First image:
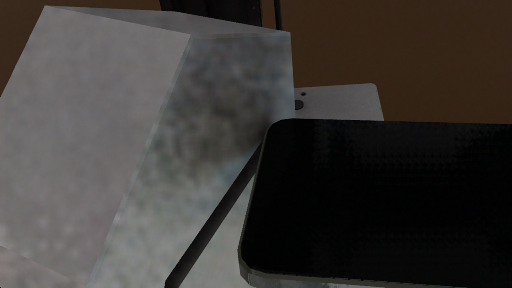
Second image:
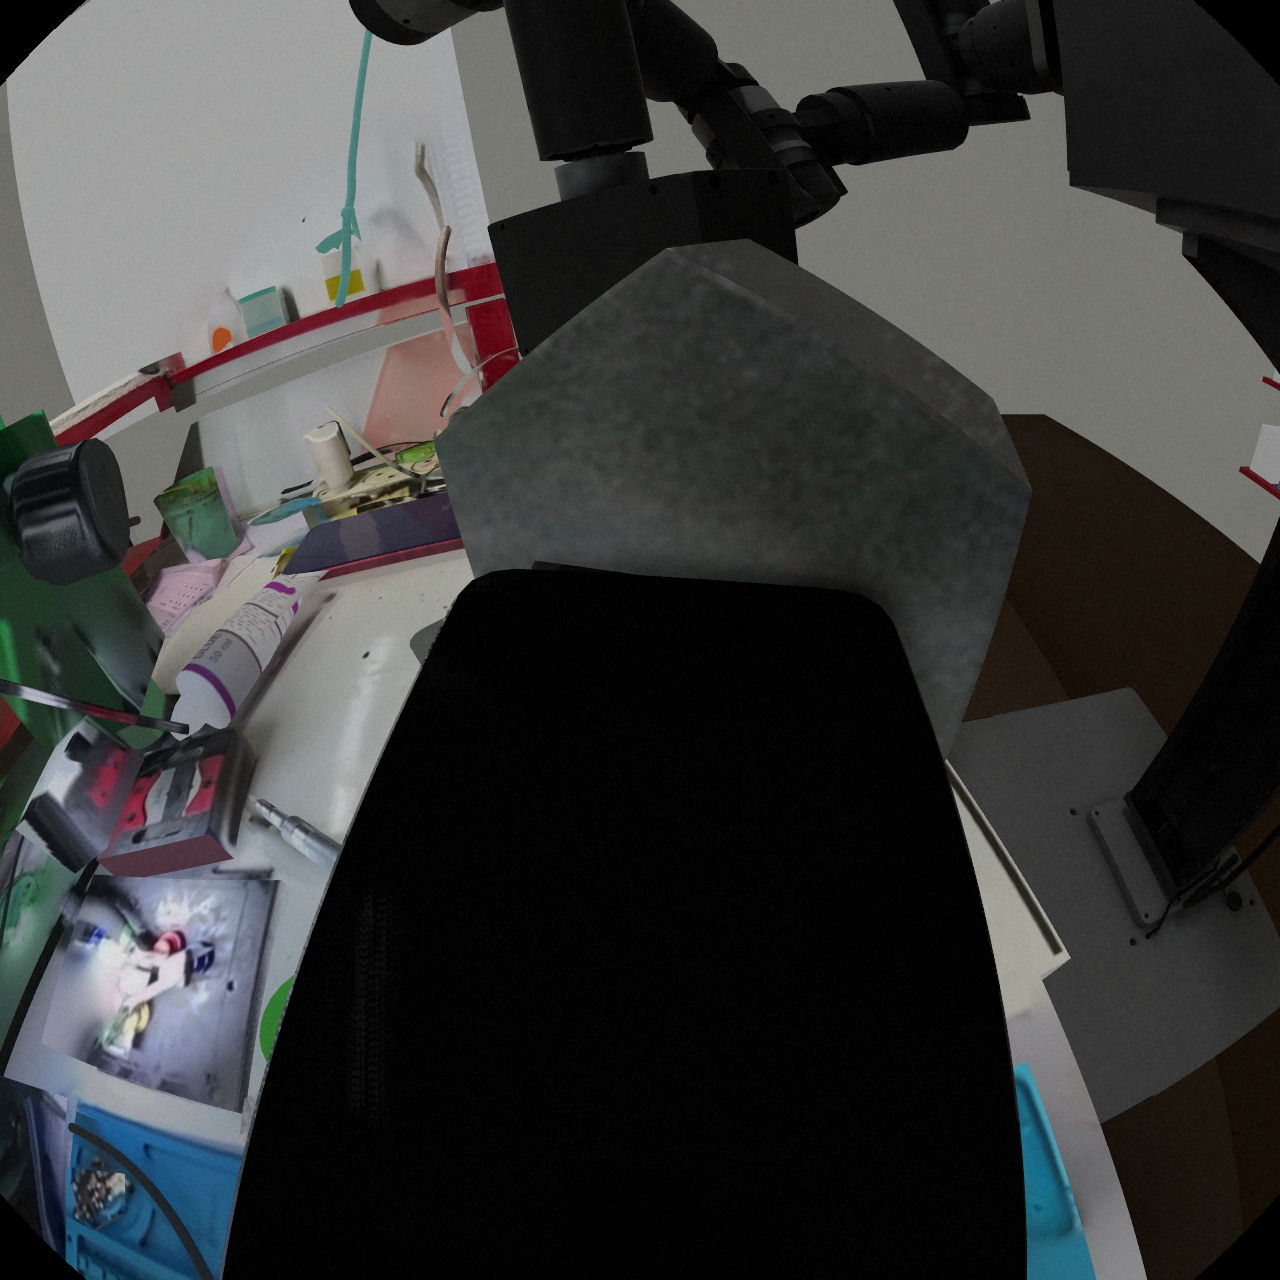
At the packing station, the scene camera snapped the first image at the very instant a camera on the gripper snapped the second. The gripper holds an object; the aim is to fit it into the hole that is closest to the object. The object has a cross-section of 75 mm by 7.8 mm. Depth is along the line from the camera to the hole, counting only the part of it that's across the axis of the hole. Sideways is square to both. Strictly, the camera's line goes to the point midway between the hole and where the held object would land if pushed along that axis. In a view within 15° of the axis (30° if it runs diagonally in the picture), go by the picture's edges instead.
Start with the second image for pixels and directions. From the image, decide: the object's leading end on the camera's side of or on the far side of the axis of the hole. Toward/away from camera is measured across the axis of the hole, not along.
Camera's side
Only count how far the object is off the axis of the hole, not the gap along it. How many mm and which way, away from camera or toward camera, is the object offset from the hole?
10 mm toward the camera.
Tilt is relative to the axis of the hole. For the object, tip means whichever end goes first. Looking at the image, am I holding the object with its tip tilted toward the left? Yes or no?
Yes
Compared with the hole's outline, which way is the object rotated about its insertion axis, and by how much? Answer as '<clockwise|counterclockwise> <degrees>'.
clockwise 8
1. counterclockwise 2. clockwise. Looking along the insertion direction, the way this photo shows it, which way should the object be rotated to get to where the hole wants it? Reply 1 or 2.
1
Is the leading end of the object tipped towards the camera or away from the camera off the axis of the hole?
Away
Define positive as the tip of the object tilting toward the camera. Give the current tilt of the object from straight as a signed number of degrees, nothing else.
-8
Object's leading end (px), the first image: (253,188)
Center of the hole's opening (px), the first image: (228,201)
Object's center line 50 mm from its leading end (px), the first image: (412,196)
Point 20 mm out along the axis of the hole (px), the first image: (280,219)
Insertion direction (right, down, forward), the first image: [-0.89, -0.25, 0.39]
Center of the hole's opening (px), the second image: (695,603)
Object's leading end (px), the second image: (677,590)
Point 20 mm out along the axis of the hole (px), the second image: (658,668)
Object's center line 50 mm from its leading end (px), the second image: (663,849)
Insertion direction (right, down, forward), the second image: [0.40, -0.62, 0.68]
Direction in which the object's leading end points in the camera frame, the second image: [0.08, -0.65, 0.75]
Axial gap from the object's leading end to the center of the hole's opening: 11 mm
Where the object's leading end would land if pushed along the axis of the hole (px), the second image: (697,559)
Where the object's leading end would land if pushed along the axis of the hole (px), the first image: (225,179)
